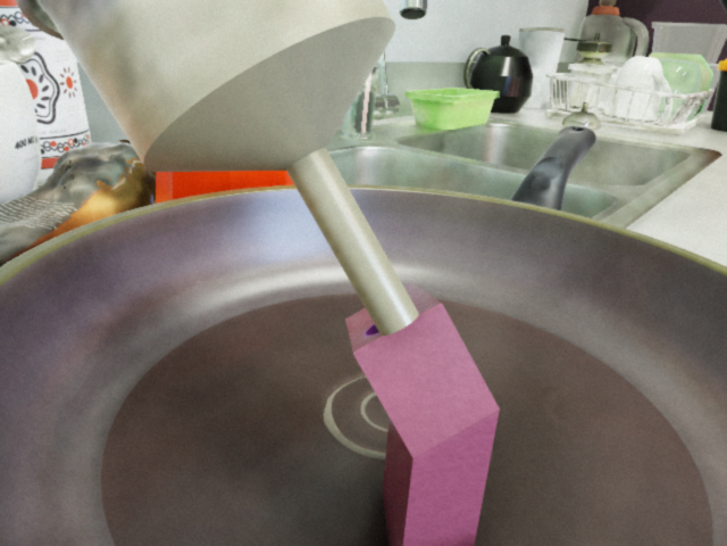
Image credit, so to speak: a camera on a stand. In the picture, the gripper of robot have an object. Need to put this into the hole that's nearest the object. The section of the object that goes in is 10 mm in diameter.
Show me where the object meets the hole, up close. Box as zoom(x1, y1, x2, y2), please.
zoom(240, 190, 470, 420)
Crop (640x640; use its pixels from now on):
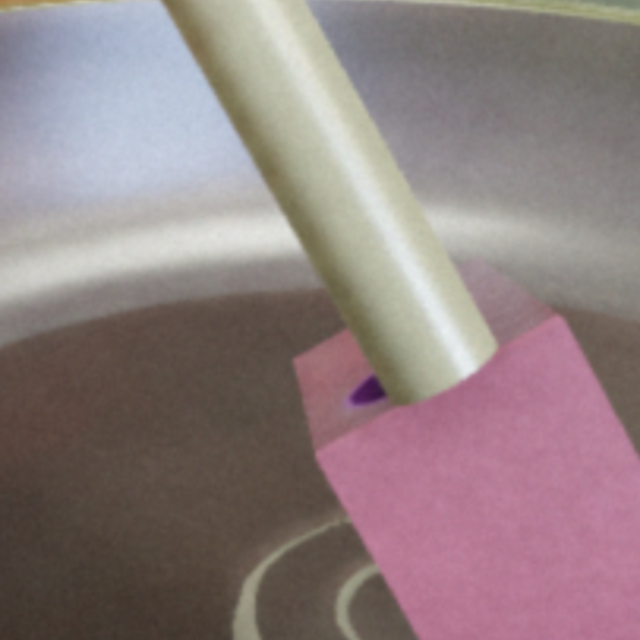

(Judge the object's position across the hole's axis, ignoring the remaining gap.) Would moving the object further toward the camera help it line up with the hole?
No

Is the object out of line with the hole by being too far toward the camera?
Yes

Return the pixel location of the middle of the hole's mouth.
[408, 369]

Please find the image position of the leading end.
[444, 373]

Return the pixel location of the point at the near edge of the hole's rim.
[415, 383]

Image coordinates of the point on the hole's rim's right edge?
[465, 336]

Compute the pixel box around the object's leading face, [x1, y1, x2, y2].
[391, 341, 497, 406]

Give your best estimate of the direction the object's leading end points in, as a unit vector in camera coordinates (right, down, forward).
[0.49, 0.86, 0.12]

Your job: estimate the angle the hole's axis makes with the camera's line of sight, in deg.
77.1

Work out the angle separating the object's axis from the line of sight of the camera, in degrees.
76.5

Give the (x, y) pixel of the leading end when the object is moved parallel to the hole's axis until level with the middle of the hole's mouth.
[447, 380]

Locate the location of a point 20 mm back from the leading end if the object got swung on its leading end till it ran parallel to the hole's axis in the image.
[326, 161]
